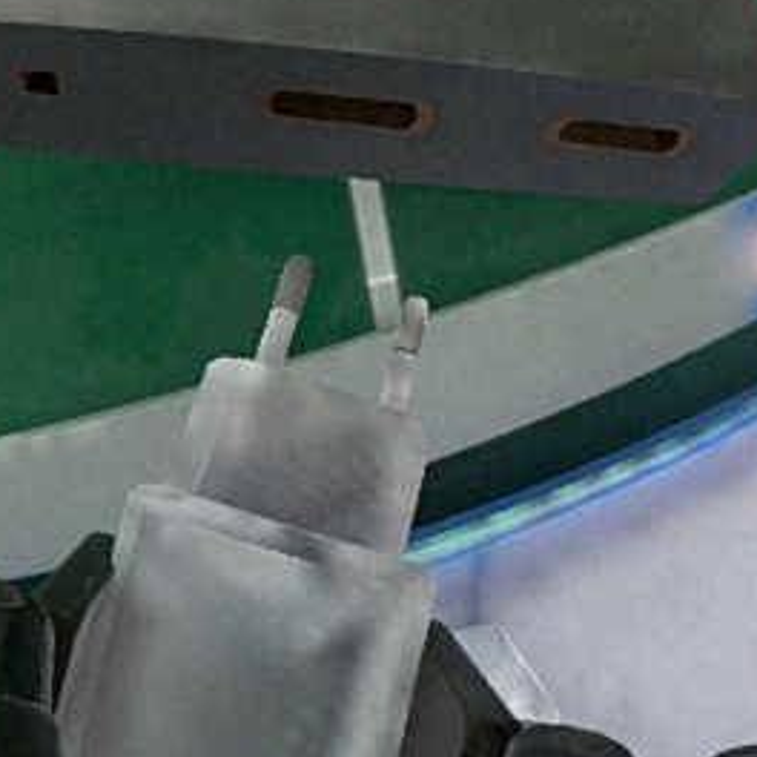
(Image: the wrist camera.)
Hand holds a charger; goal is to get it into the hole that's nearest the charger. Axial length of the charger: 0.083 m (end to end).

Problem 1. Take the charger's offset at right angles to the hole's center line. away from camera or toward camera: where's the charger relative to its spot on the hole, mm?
toward camera, 6 mm
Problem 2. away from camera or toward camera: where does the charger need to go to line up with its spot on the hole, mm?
away from camera, 6 mm
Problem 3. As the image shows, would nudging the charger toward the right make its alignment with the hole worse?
Yes
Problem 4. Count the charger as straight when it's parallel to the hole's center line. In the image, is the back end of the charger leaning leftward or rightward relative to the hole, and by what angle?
Leftward, 15°
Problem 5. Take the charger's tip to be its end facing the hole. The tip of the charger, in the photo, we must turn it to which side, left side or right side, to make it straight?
left
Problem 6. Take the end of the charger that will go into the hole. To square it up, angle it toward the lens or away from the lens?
Toward the lens
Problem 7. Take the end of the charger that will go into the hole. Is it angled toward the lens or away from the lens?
Away from the lens
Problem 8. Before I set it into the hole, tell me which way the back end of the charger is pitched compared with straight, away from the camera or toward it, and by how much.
Toward the camera by 2°
